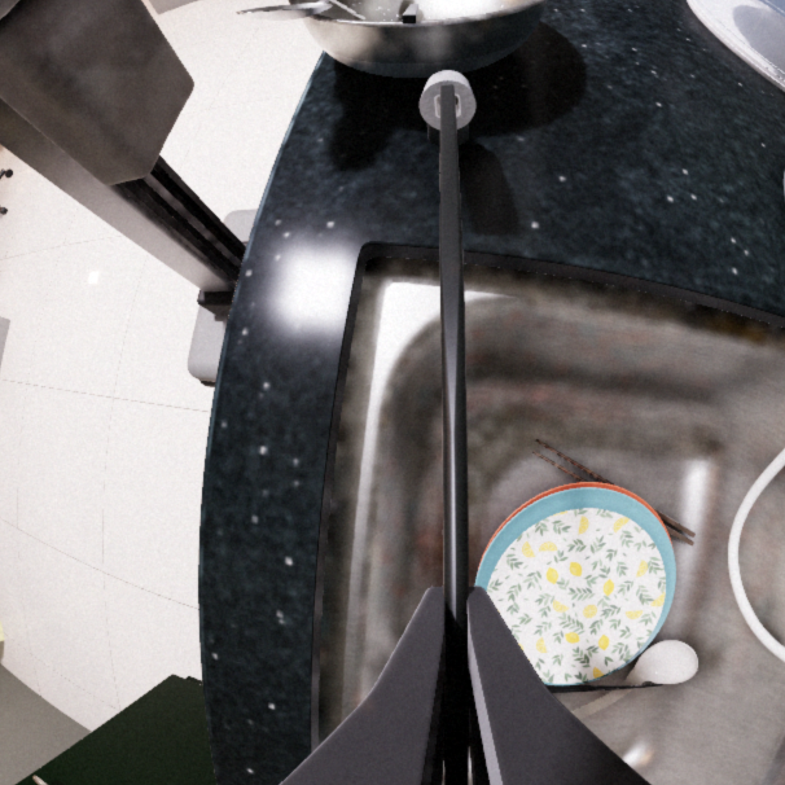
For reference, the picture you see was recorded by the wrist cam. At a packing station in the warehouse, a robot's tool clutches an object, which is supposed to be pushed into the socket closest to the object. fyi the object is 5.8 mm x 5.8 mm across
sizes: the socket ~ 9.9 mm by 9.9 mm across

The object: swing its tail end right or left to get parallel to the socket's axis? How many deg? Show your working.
Leading end at [447, 90]
50 mm back along its center line: [449, 147]
If it were straight, that would be at [447, 110]
The difference has a component of 2.0 px right
At about 3.16 px/mm, that's 2.0 / 3.16 = 0.6 mm
Its tail end leans asin(0.6 / 50) = 1° that way, so its leading end points left
=> Left, 1 deg
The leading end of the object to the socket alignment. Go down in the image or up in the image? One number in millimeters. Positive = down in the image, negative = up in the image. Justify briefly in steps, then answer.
Leading end at [447, 90], socket at [447, 105]
Gap along the axis ≈ 12.4 mm
Pushed straight in, it lands at [447, 86]
Its miss has a component of 19.3 px up in the image
Scale that way ≈ 2.04 px/mm
Offset = 19.3 / 2.04 = 9.5 mm
=> 9.5
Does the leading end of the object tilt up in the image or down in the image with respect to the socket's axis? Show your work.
Leading end at [447, 90]
50 mm back along its center line: [449, 147]
If it were straight, that would be at [447, 110]
The difference has a component of 38.3 px down in the image
At about 2.85 px/mm, that's 38.3 / 2.85 = 13.4 mm
Its tail end leans asin(13.4 / 50) = 16° that way, so its leading end points up in the image
=> Up
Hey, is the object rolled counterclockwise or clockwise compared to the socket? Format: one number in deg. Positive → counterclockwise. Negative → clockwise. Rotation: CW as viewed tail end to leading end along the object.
1
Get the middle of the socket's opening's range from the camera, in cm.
20.5 cm
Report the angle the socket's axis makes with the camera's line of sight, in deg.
10 deg
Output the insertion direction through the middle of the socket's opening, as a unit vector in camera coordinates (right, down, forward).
[0.01, -0.78, 0.62]
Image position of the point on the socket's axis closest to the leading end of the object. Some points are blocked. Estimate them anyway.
[447, 110]
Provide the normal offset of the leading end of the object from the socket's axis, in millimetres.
9.5 mm
